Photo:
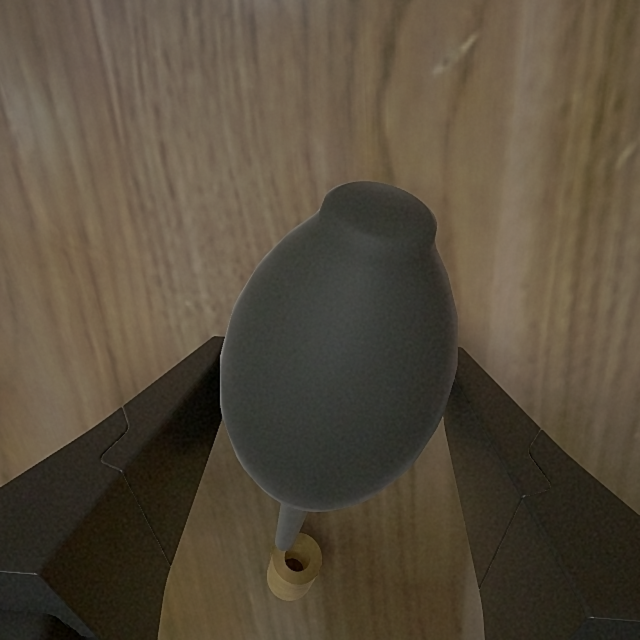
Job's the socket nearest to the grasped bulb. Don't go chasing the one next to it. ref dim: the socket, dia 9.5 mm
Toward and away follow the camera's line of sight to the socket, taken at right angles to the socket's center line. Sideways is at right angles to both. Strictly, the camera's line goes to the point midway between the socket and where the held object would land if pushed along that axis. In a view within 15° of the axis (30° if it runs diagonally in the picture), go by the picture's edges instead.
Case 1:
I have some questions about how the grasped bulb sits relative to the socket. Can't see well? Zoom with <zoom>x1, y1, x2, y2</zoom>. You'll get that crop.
<zoom>240, 490, 340, 590</zoom>
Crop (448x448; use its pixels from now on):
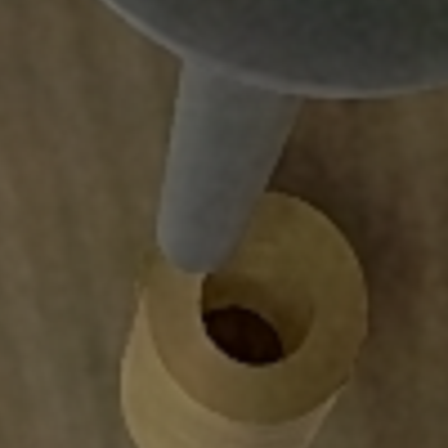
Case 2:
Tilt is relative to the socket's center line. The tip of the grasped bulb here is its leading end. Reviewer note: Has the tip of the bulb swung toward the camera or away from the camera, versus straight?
The tip has swung 8° toward the camera.
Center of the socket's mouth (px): (257, 303)
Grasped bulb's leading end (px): (197, 238)
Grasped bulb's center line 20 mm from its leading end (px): (232, 111)
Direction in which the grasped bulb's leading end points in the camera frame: [-0.17, 0.73, 0.66]
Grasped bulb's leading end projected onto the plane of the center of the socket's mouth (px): (182, 282)
